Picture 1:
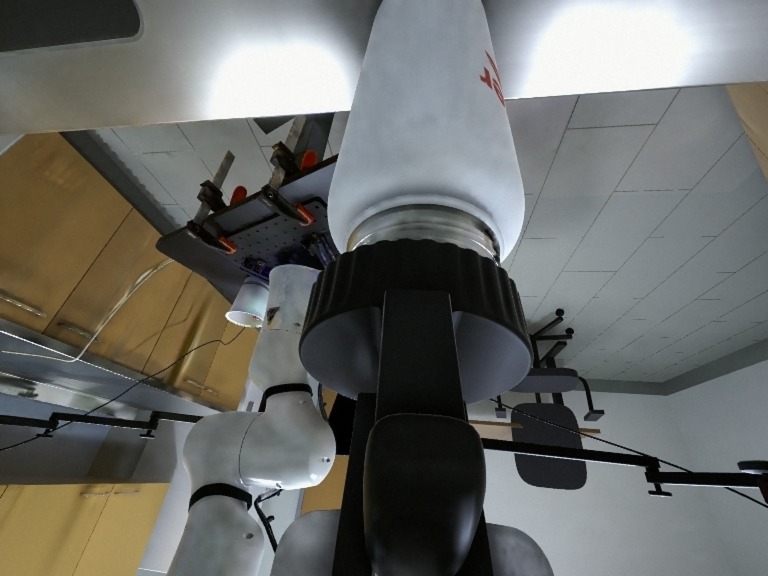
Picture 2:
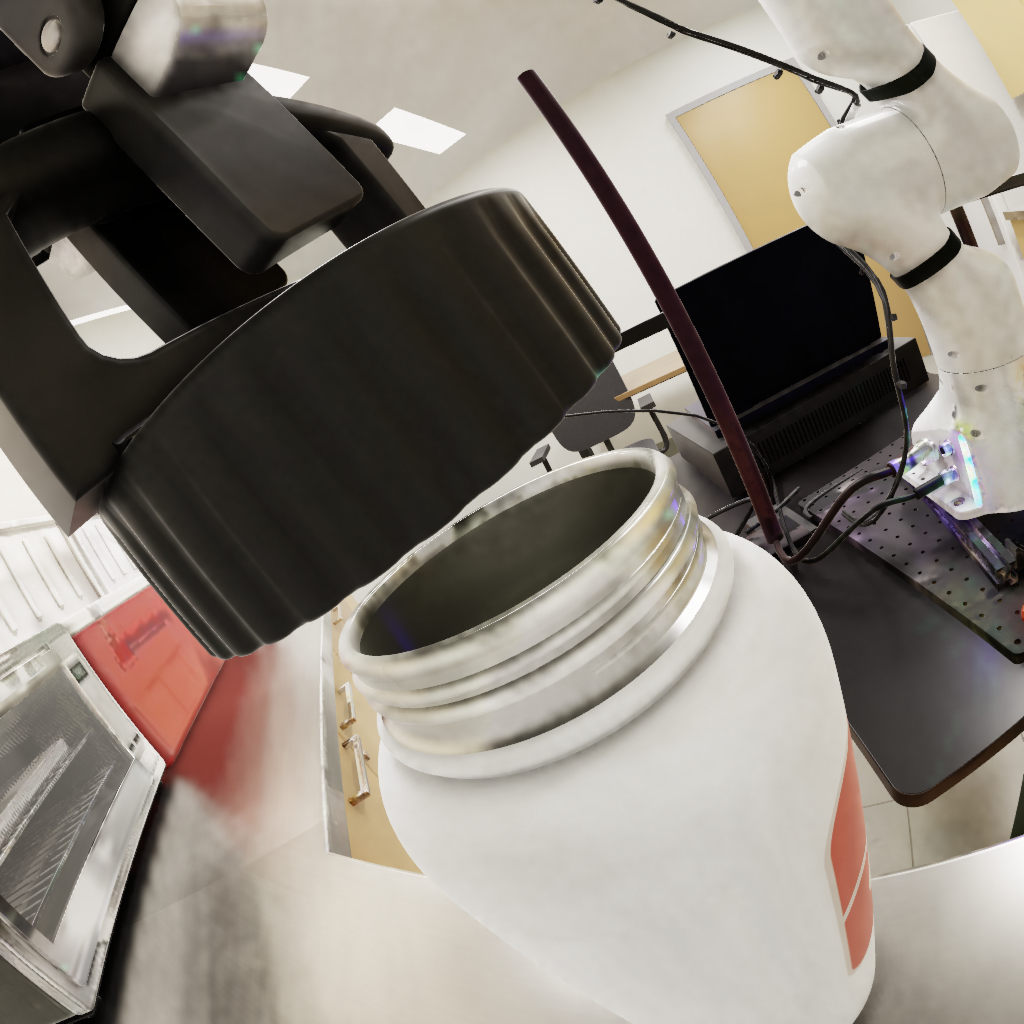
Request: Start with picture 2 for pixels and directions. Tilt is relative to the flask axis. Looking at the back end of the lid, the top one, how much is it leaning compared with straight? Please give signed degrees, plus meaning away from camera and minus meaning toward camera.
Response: -6°
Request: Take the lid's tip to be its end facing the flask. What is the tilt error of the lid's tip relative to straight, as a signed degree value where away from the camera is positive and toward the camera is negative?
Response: +6°
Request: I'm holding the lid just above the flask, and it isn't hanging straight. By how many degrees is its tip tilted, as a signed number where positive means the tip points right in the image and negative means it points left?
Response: 6°
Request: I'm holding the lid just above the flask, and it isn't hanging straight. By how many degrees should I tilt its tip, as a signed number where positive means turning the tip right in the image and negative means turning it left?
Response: -6°
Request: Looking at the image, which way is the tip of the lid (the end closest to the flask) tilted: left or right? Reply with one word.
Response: right
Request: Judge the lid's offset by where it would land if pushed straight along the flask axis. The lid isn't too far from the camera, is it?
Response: No, it isn't.
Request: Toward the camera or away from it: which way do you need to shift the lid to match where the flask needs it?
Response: Away
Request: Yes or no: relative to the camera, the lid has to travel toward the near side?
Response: No
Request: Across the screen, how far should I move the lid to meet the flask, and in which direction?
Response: 6.7 mm to the right
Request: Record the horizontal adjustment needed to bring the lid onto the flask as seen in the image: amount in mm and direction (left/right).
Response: 6.7 mm right
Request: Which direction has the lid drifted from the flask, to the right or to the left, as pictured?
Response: It has drifted to the left.
